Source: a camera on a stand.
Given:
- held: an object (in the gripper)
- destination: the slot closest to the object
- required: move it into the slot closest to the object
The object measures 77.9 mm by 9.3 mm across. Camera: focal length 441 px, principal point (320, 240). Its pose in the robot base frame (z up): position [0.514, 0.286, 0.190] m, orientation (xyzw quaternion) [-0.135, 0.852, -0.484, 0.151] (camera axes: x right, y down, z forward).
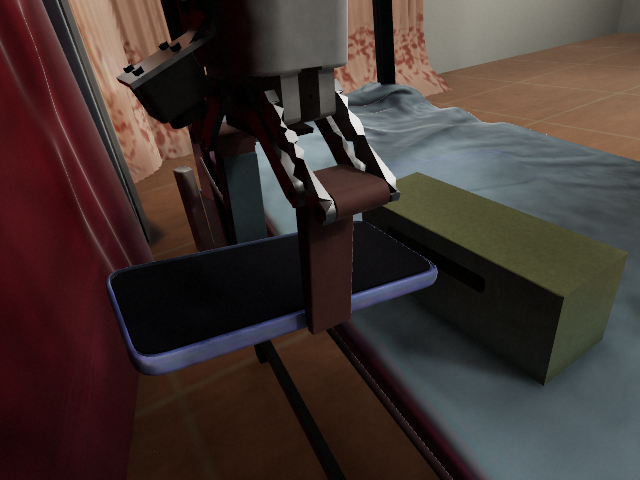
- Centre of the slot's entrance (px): (430, 256)
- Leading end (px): (398, 246)
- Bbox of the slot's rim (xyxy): [387, 225, 485, 292]
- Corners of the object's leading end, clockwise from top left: (367, 220), (438, 264), (436, 277), (366, 232)
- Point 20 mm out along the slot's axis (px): (405, 269)
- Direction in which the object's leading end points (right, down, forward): [0.85, -0.19, 0.50]
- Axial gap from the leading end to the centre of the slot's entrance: 9.8 mm
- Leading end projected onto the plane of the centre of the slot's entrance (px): (410, 241)
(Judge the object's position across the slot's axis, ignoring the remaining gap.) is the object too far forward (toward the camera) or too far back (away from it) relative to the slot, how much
too far back, 10.7 mm
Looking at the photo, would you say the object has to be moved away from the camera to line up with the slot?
No
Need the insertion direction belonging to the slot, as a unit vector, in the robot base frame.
[-0.57, -0.82, 0.00]
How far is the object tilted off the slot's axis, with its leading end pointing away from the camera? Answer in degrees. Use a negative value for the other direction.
6.5
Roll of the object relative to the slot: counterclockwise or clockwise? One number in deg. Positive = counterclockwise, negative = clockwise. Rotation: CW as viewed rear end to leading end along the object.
-1.1
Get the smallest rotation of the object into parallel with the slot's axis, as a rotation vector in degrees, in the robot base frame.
[-9, 6, 0]
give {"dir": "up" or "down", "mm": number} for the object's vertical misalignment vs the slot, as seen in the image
{"dir": "up", "mm": 13.7}
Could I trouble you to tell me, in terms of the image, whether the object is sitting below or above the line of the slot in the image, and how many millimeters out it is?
Above, 13.7 mm
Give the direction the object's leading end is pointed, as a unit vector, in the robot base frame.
[-0.57, -0.80, -0.18]
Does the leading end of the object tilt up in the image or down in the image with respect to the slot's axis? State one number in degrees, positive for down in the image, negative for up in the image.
8.4
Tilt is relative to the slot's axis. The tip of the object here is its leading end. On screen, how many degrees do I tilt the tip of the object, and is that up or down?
8.4°, up
